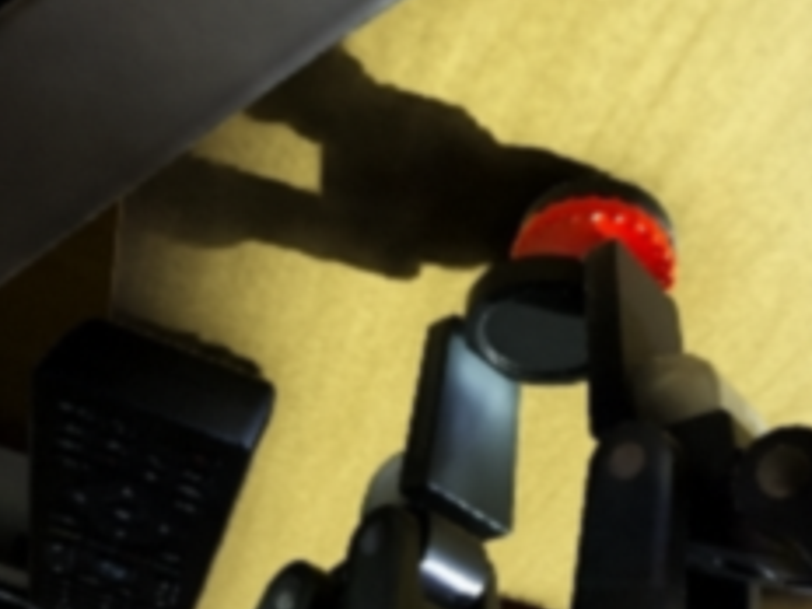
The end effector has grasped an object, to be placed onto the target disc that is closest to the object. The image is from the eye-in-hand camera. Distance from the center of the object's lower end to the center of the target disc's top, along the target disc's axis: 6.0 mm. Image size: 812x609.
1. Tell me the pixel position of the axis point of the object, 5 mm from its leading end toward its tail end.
(547, 331)

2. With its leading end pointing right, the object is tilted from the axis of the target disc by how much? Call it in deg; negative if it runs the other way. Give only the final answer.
-3

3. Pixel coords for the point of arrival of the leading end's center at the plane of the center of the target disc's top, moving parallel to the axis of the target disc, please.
(549, 291)

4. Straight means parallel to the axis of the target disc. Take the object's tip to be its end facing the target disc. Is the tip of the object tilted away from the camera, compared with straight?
No

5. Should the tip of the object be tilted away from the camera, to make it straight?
Yes

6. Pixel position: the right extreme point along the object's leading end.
(632, 312)

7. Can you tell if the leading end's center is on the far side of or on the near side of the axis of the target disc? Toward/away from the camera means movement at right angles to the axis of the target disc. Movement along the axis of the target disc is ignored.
far side

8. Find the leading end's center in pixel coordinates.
(547, 311)

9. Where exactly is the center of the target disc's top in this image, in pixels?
(590, 281)
